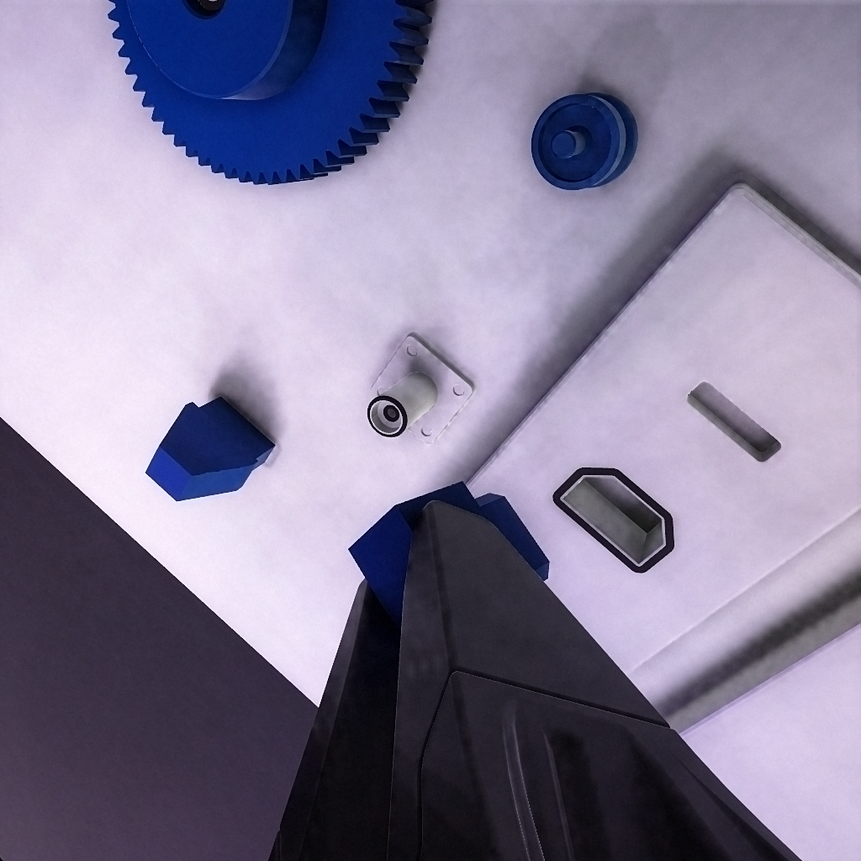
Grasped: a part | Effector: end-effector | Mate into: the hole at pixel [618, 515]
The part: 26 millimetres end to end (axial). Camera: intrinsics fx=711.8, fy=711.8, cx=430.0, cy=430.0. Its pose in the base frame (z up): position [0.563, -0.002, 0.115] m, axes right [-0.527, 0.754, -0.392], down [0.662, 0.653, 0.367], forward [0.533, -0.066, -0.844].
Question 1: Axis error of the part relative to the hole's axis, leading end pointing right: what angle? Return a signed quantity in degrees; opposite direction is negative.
+17
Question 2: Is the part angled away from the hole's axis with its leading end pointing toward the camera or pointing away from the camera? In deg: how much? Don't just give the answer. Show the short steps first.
Leading end at [510, 540]
10 mm back along its center line: [477, 558]
If it were straight, that would be at [490, 573]
The difference has a component of 5.2 px toward the camera
At about 5.25 px/mm, that's 5.2 / 5.25 = 1.0 mm
Its back end leans asin(1.0 / 10) = 6° that way, so its leading end points away from the camera
Answer: Away, 6°
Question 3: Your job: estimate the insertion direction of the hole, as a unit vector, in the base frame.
[0.00, 0.00, -1.00]
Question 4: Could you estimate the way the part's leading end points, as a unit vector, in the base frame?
[0.01, 0.30, -0.95]
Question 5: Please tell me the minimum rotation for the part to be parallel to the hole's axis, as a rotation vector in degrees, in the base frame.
[-18, 0, 0]
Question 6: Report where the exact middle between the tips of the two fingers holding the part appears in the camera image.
[425, 555]
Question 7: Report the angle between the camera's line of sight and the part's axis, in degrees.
35°
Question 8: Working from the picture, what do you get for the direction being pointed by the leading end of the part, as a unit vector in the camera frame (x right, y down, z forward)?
[0.60, -0.15, 0.79]
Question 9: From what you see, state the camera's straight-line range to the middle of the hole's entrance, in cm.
13.7 cm
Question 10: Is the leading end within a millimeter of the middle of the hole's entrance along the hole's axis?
No
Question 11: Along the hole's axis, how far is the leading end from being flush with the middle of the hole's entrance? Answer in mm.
22.1 mm
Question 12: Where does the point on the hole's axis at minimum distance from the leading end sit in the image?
[594, 580]
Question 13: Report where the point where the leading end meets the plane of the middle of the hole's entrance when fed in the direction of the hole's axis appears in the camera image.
[545, 482]
